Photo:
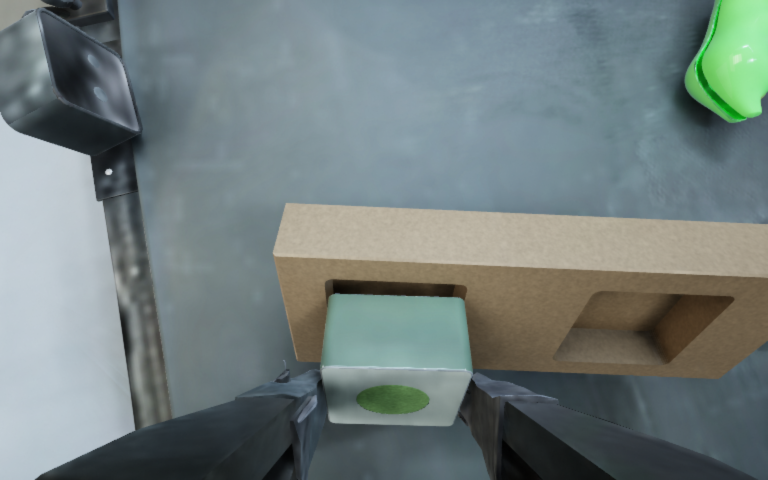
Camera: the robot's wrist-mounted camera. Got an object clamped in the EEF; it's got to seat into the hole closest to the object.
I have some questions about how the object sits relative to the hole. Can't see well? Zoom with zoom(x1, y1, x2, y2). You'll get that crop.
zoom(260, 230, 510, 480)
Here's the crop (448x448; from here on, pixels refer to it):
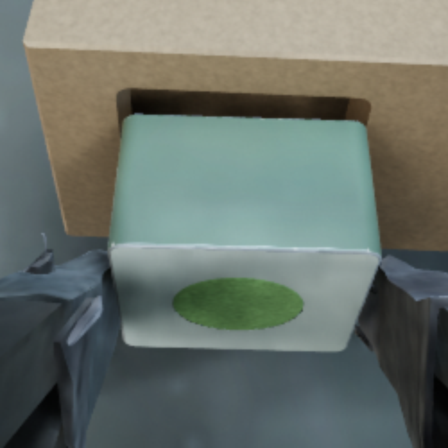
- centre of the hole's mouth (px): (238, 164)
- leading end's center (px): (240, 179)
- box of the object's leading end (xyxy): [122, 111, 368, 234]
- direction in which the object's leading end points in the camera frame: [0.02, -0.74, 0.67]
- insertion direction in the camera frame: [0.03, -0.73, 0.68]

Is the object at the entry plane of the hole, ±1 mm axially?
yes
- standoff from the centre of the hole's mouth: 0.6 mm
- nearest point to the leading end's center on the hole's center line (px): (238, 167)
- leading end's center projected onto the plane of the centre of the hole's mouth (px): (240, 176)

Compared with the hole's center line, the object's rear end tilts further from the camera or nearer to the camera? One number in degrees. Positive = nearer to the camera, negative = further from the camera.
-1

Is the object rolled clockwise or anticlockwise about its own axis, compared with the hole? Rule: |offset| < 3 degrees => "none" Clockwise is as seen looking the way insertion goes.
none

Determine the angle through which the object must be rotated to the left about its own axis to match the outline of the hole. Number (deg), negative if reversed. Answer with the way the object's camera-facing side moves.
0

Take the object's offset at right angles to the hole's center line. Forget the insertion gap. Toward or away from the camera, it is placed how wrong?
Too far away from the camera

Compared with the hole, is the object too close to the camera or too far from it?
Too far

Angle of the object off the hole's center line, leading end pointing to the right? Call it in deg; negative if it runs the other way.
-1

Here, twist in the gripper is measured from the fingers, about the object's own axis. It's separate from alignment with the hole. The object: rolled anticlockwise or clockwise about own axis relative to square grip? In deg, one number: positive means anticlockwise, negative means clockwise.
-1

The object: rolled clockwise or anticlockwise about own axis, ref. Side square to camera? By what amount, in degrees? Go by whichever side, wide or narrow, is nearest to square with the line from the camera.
clockwise, 2 degrees
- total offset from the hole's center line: 3.6 mm
